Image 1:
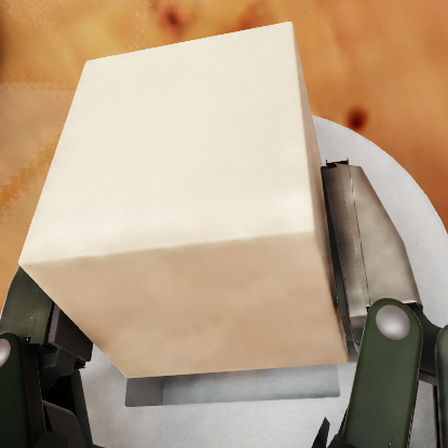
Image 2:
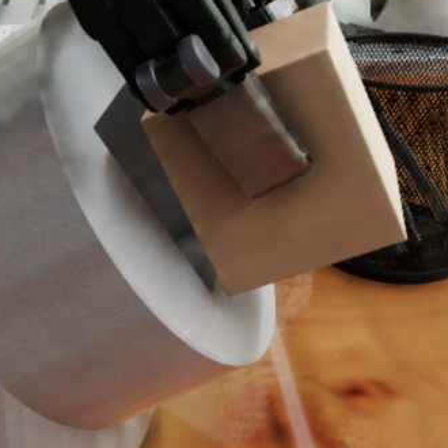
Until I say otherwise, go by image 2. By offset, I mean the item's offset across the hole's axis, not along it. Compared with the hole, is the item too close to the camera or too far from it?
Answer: Too close
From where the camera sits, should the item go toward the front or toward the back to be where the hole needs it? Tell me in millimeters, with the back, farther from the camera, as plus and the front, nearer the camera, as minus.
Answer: +4 mm
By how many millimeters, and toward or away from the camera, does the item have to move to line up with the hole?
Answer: 4 mm away from the camera.
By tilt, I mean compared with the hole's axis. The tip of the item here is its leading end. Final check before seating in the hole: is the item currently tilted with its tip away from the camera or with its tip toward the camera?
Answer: It is tilted with its tip 3° toward the camera.
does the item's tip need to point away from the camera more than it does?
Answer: yes
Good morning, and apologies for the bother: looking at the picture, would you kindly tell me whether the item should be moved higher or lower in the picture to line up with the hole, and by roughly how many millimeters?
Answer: Higher, by 4 mm
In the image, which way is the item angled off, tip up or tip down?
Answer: Tip up
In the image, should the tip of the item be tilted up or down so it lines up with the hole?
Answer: down
